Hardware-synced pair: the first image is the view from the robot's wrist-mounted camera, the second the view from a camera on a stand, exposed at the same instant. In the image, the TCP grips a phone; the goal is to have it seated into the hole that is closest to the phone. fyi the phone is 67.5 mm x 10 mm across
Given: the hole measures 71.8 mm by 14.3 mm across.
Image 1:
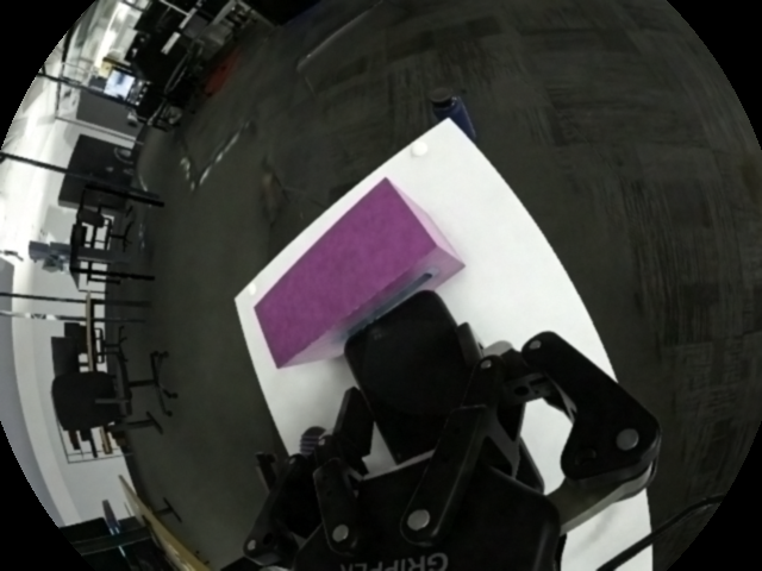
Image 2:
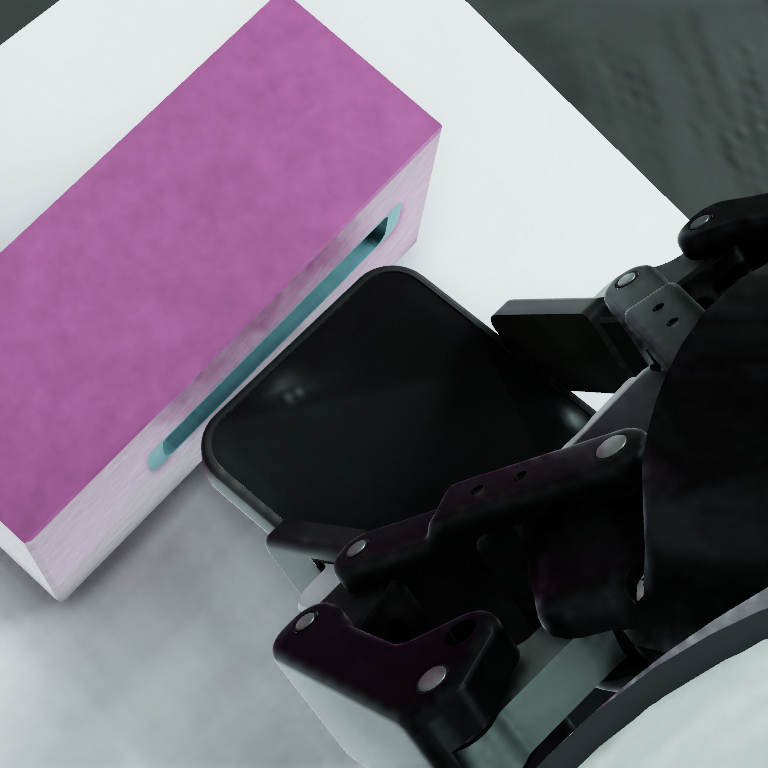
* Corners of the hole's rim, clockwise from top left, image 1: (334, 340), (426, 272), (434, 275), (347, 338)
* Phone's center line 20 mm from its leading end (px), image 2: (355, 407)
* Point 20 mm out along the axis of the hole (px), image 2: (344, 395)

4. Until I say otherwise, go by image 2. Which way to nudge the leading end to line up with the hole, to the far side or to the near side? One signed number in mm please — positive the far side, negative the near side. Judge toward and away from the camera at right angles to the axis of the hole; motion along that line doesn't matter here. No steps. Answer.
-1.3

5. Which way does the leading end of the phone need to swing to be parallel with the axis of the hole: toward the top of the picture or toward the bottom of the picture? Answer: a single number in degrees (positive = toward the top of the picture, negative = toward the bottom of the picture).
2.3

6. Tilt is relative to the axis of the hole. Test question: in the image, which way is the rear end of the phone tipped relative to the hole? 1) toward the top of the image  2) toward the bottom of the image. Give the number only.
1
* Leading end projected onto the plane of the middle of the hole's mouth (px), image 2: (275, 341)
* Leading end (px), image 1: (385, 316)
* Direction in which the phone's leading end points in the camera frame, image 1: [-0.42, -0.79, 0.44]
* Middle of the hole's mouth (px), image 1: (381, 309)
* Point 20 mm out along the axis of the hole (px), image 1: (398, 339)
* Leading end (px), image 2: (288, 352)

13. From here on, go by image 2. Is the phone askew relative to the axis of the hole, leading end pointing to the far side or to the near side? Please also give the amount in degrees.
6.5° to the far side

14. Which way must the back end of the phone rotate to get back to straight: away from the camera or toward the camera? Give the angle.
Away from the camera, 6.5°
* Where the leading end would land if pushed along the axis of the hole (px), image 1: (382, 310)

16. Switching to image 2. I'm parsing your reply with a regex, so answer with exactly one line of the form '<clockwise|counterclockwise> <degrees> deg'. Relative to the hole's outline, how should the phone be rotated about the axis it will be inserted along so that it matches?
counterclockwise 7.4 deg
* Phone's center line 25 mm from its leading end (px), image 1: (404, 353)
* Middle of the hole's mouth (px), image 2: (277, 336)
